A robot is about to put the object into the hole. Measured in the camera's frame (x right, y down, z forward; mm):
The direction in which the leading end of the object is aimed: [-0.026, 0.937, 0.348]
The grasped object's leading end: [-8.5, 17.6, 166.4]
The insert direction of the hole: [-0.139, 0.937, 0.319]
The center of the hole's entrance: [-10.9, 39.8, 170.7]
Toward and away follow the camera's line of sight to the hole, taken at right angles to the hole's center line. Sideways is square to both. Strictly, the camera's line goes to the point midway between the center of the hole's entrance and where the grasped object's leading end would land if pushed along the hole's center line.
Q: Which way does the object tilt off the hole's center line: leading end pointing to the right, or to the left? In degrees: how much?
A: Right, 7 deg
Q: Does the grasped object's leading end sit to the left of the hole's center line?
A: Yes
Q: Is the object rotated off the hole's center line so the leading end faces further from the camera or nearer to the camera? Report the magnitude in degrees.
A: Further, 2 deg
